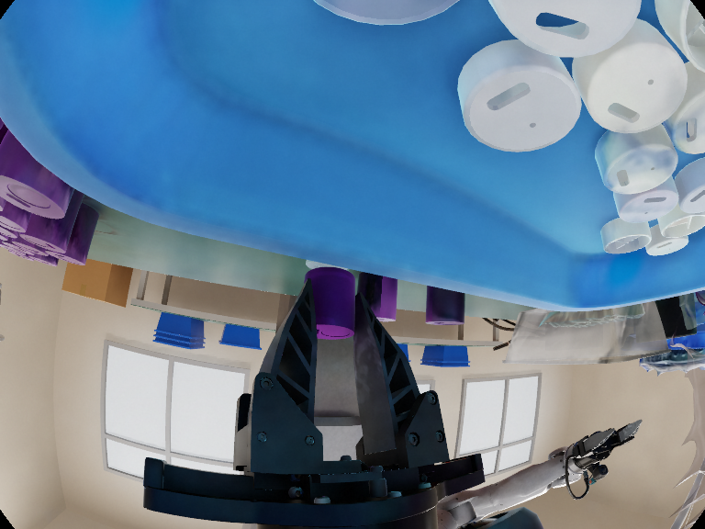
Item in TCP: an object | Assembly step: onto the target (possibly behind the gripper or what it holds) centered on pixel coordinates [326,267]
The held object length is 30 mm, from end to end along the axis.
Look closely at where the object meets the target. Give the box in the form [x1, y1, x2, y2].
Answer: [280, 230, 410, 360]
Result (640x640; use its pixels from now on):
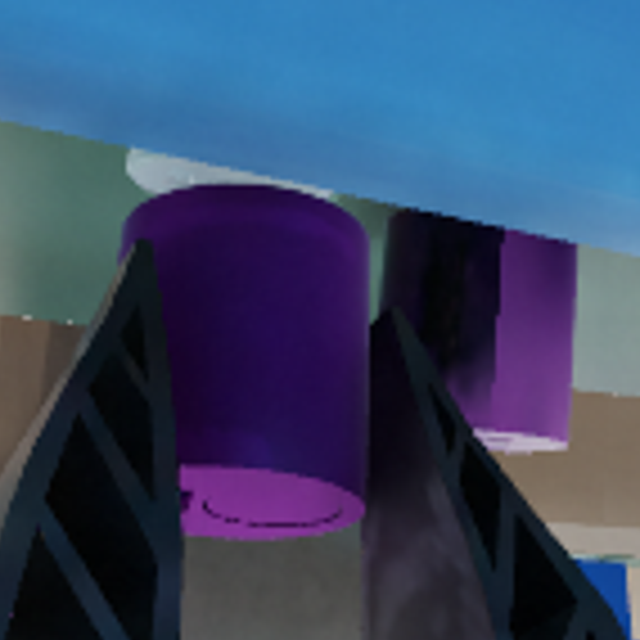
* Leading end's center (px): [245, 240]
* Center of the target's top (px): [229, 185]
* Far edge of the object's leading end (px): [240, 291]
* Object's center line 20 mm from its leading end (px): [236, 413]
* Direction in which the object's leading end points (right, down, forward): [0.02, -0.88, 0.48]
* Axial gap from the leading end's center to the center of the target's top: 6.0 mm
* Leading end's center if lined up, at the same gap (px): [223, 238]
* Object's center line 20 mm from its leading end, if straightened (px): [227, 421]
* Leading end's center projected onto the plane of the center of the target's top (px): [251, 188]
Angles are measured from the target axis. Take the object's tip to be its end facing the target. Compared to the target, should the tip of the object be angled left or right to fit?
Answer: Right.
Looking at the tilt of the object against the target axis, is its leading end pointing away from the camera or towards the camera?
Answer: Away
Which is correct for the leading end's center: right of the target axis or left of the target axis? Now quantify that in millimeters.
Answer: 2.4 mm right
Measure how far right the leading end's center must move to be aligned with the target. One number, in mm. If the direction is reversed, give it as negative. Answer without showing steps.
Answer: -2.4
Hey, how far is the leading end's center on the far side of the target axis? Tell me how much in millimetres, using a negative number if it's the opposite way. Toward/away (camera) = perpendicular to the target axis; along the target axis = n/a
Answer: 0.1
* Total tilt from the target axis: 13.3°
